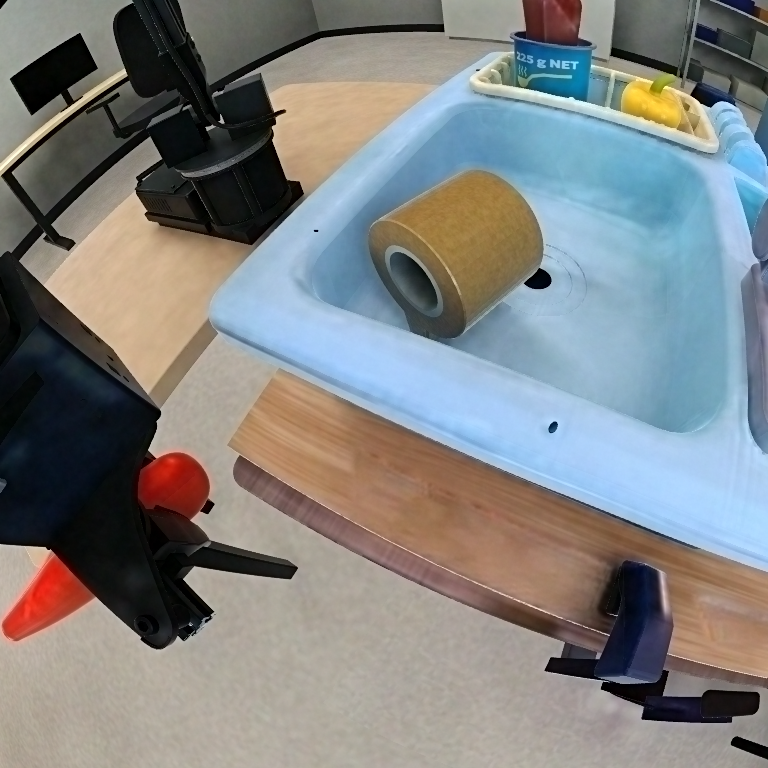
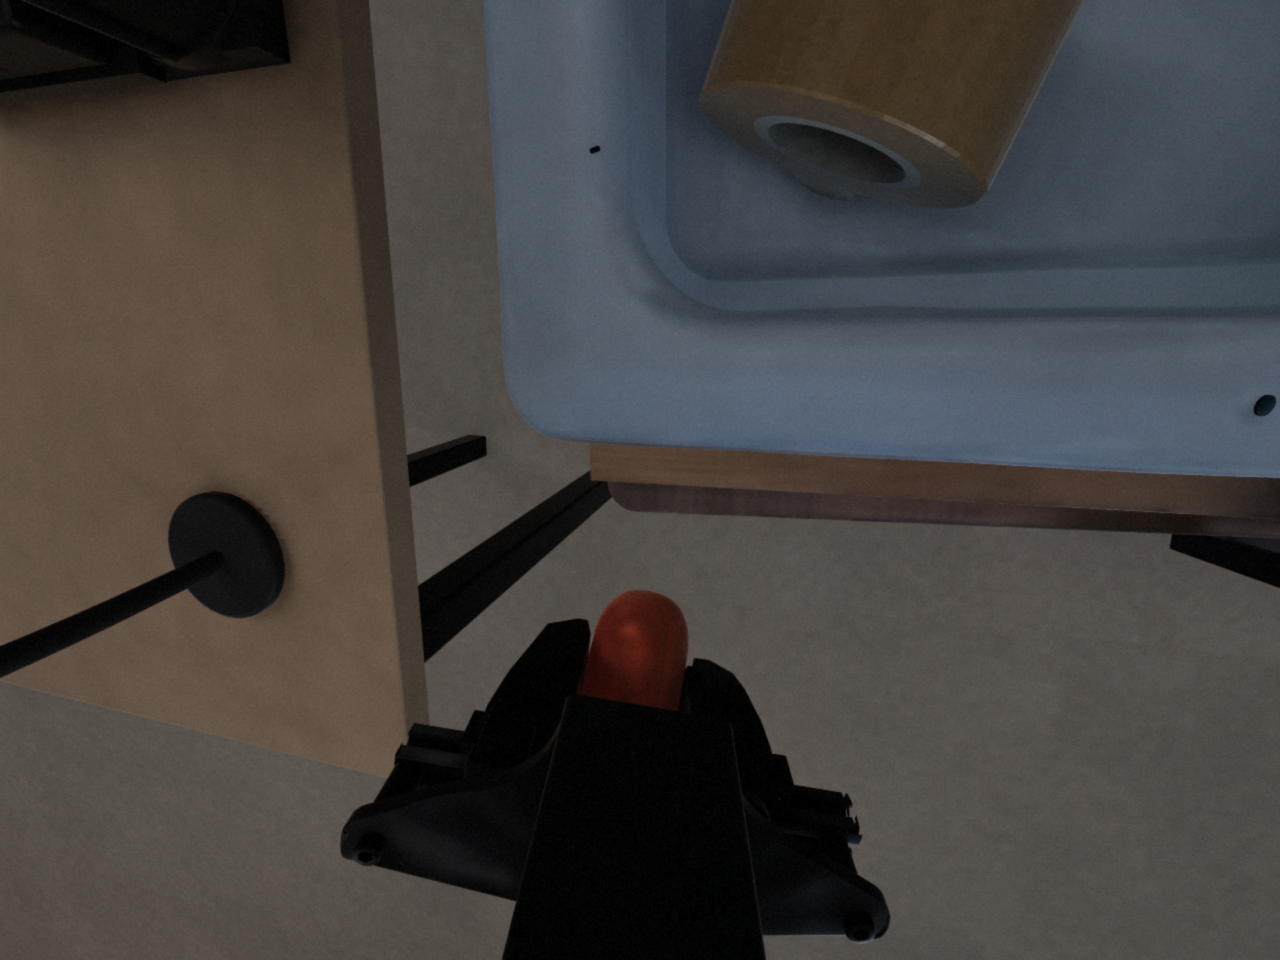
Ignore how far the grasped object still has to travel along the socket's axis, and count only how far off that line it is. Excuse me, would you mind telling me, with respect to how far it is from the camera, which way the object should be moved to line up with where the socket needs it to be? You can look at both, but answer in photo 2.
Nearer the camera

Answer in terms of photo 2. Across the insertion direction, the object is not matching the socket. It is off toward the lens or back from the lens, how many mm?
Back from the lens, 12.3 mm.

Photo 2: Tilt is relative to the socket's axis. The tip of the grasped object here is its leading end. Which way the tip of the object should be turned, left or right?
It should be turned to the right.

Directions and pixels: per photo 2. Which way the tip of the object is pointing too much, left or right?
It points too much to the left.

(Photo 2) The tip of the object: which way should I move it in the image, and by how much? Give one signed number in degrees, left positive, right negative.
-12.2°

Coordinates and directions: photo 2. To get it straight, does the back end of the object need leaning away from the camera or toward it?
Away from the camera

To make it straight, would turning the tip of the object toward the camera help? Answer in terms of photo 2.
Yes

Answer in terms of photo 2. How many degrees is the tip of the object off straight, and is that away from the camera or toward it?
22.3°, away from the camera

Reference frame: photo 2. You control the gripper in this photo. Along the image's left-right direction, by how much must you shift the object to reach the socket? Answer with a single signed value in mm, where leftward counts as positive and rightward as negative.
-1.0 mm
